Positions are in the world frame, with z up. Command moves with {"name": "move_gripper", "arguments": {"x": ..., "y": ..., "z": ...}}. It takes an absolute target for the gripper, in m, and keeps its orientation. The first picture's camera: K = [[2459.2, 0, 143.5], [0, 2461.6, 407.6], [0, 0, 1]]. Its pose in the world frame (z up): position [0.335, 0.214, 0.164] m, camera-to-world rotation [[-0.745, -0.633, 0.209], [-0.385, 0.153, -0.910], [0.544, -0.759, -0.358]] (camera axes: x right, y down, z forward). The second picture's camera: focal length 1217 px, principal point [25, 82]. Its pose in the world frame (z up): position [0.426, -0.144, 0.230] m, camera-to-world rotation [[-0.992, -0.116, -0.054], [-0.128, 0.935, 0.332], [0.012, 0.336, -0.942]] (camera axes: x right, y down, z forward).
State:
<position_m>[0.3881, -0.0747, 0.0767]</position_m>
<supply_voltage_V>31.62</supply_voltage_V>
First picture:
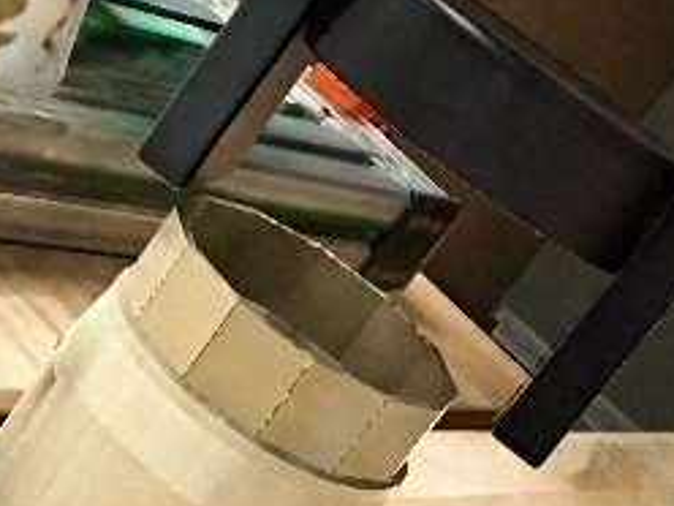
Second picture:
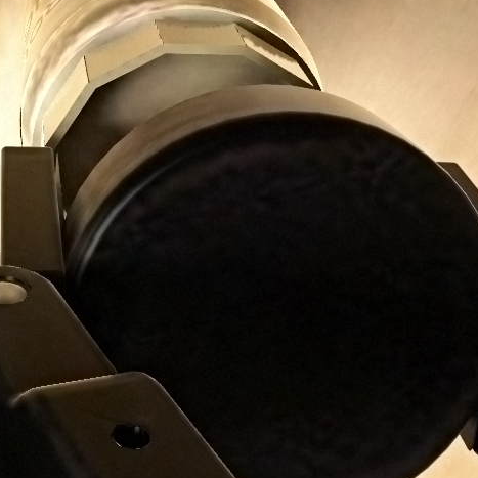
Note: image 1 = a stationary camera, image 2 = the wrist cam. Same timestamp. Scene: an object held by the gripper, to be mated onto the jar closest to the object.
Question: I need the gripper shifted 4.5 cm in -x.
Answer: {"name": "move_gripper", "arguments": {"x": 0.3431, "y": -0.0747, "z": 0.0767}}

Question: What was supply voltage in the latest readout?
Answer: 31.62 V

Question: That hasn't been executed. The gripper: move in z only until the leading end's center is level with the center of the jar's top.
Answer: {"name": "move_gripper", "arguments": {"x": 0.3881, "y": -0.0747, "z": 0.0513}}
